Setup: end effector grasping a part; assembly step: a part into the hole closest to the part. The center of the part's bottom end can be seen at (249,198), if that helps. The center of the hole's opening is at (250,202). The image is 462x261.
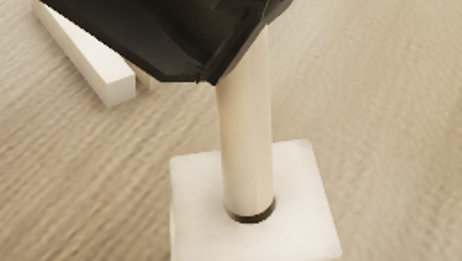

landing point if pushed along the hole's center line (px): (249,204)
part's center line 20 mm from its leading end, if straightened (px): (253,117)
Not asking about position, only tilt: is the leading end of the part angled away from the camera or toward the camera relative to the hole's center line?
toward
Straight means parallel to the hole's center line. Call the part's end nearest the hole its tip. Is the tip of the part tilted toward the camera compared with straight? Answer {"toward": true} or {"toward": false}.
{"toward": true}
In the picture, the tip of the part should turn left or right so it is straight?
left
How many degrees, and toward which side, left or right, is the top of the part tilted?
4.7 degrees, left
